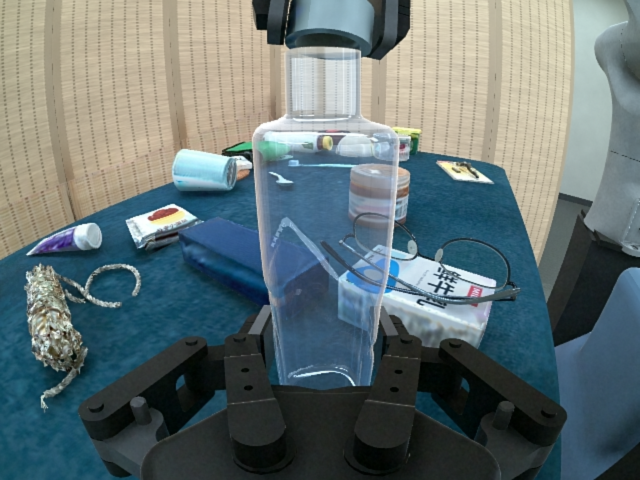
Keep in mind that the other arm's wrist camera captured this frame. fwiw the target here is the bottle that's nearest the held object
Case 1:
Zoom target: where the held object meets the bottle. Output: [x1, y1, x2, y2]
[260, 0, 410, 150]
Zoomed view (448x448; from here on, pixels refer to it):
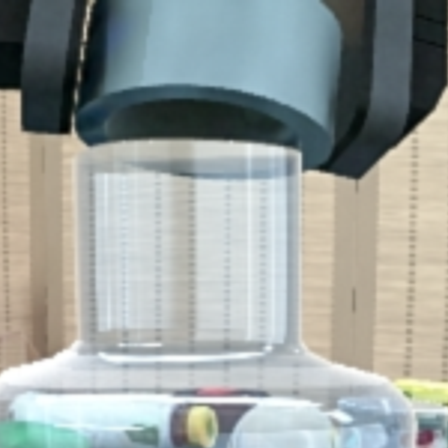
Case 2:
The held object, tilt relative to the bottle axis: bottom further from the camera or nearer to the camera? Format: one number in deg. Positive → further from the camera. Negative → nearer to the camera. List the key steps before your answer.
Bottom at (202, 138)
10 mm back along its center line: (209, 73)
If it were straight, that would be at (201, 68)
The difference has a component of 3.5 px further from the camera
At about 1.72 px/mm, that's 3.5 / 1.72 = 2.0 mm
Its upper end leans asin(2.0 / 10) = 12° that way, so its bottom points nearer to the camera
Answer: -12
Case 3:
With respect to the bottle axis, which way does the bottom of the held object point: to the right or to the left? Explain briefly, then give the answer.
Bottom at (202, 138)
10 mm back along its center line: (209, 73)
If it were straight, that would be at (201, 68)
The difference has a component of 8.7 px to the right
At about 7.68 px/mm, that's 8.7 / 7.68 = 1.1 mm
Its upper end leans asin(1.1 / 10) = 6° that way, so its bottom points to the left
Answer: Left
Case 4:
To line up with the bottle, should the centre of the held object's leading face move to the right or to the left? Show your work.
Bottom at (202, 138), bottle at (183, 156)
Gap along the axis ≈ 4.8 mm
Pushed straight on, it lands at (202, 172)
Its miss has a component of 18.5 px to the right
Scale that way ≈ 8.21 px/mm
Offset = 18.5 / 8.21 = 2.3 mm
Answer: Left
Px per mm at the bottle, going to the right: 8.8
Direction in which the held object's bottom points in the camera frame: [-0.11, 0.96, 0.26]
